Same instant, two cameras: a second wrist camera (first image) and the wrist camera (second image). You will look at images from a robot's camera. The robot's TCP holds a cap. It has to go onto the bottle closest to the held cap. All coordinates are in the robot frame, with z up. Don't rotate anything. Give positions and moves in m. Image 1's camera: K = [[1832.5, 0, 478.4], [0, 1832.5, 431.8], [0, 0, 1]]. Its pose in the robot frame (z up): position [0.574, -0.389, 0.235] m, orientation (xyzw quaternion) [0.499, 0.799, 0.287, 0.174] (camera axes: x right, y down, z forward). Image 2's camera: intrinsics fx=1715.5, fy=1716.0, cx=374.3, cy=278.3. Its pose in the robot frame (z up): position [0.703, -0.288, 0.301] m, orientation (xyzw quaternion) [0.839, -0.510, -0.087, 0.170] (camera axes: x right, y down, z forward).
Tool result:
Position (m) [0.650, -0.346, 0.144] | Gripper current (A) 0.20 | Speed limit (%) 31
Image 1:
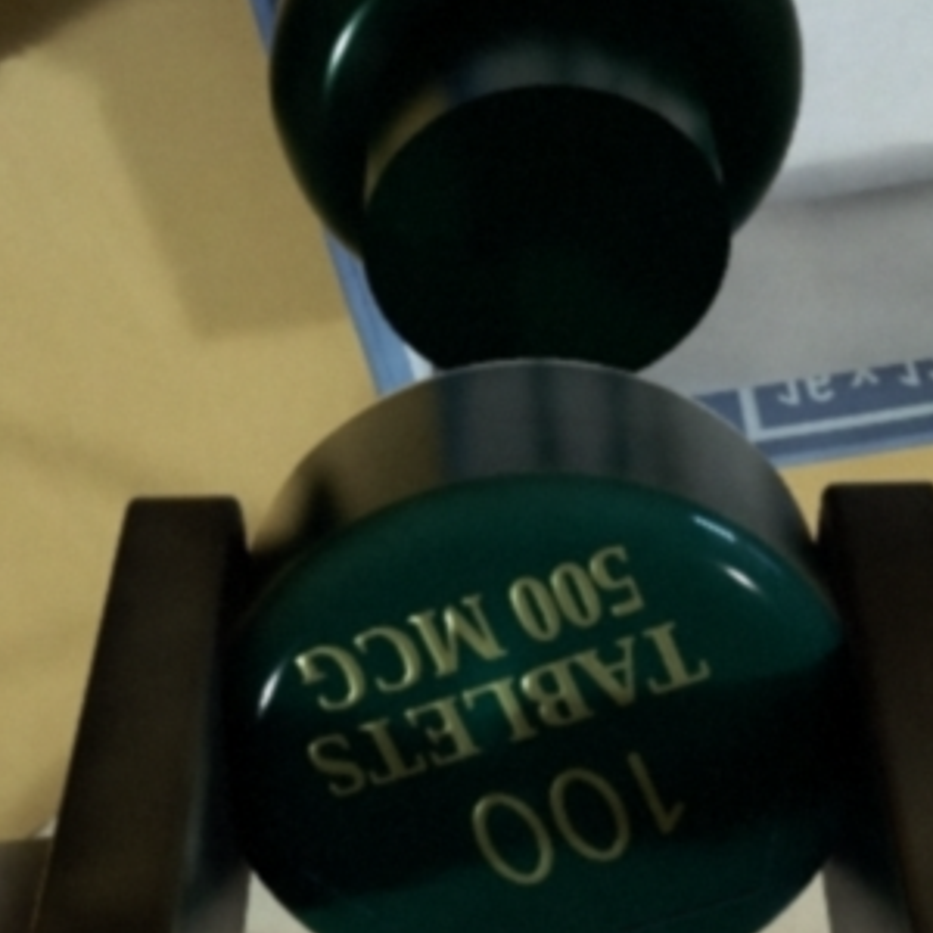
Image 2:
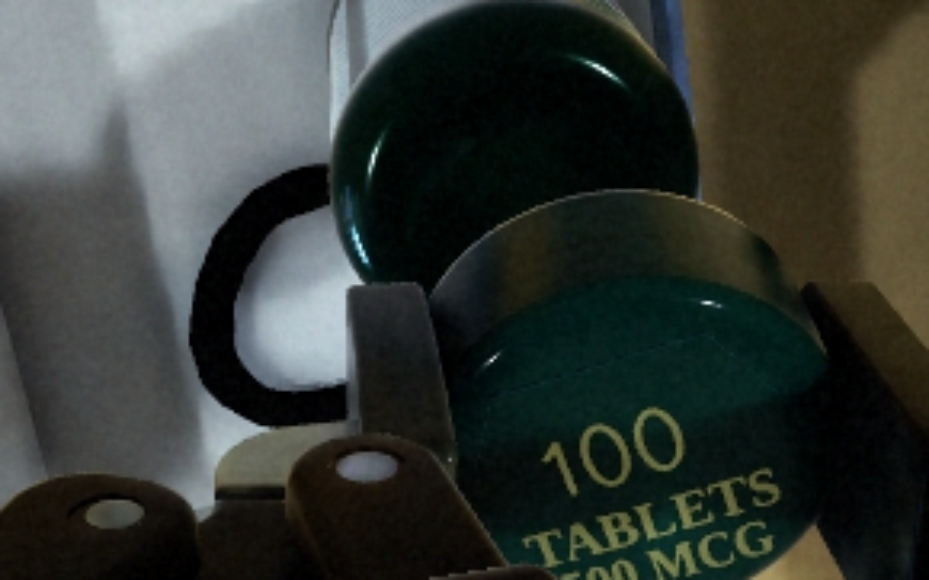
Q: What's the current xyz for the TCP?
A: [0.650, -0.346, 0.144]
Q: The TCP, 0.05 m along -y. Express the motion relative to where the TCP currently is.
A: [0.000, -0.050, 0.000]
